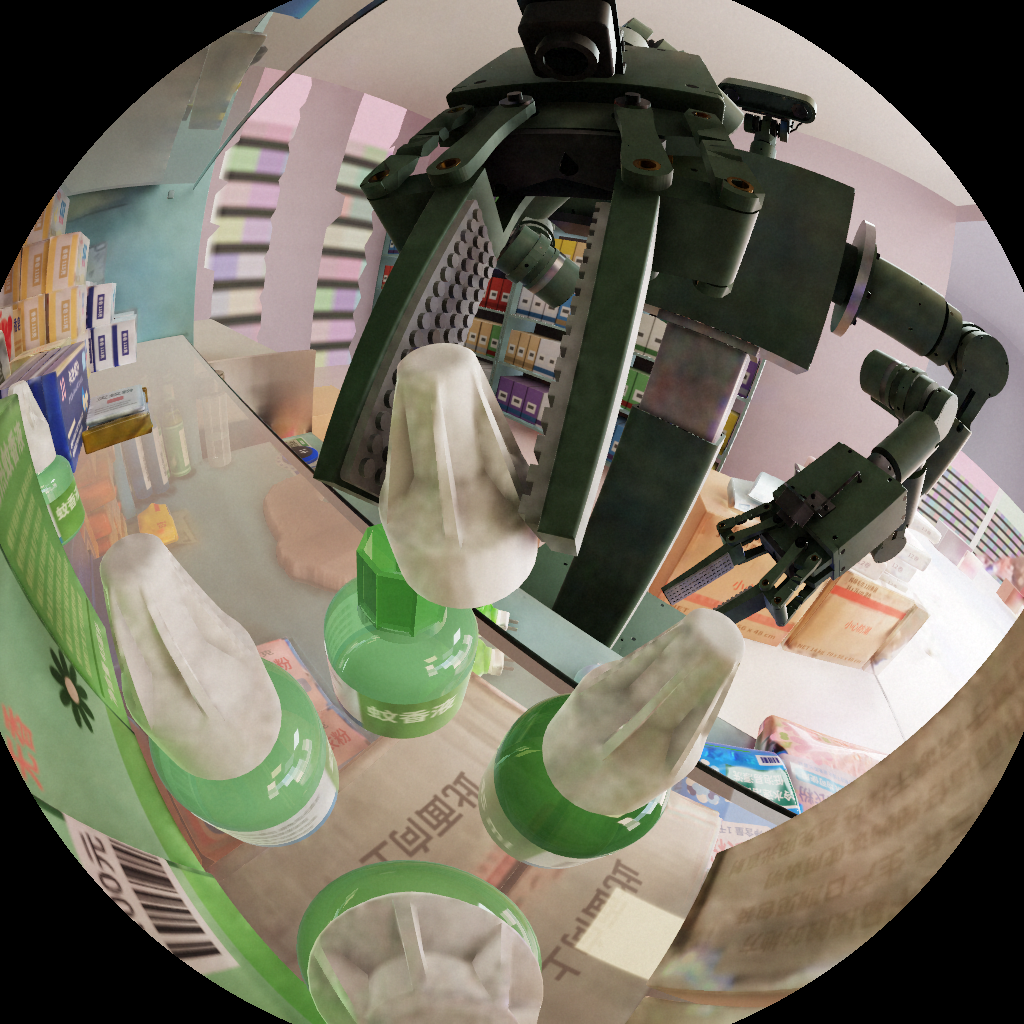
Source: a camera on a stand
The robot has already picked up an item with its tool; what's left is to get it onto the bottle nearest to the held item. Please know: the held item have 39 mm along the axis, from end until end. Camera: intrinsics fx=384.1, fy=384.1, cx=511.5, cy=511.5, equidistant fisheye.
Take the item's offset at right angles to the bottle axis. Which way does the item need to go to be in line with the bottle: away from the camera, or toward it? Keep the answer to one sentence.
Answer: It needs to go away from the camera.

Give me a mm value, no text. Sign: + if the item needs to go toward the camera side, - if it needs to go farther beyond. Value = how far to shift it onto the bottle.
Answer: -4.9

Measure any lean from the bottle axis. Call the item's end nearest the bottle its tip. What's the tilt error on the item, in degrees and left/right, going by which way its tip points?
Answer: 15° right

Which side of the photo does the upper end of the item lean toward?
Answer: The left.

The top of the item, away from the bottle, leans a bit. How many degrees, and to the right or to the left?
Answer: 15° to the left

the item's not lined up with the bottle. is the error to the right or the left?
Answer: to the right

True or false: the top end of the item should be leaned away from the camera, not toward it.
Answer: True

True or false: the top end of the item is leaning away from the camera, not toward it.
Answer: False

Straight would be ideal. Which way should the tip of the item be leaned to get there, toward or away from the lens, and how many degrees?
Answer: Toward the lens, 18°
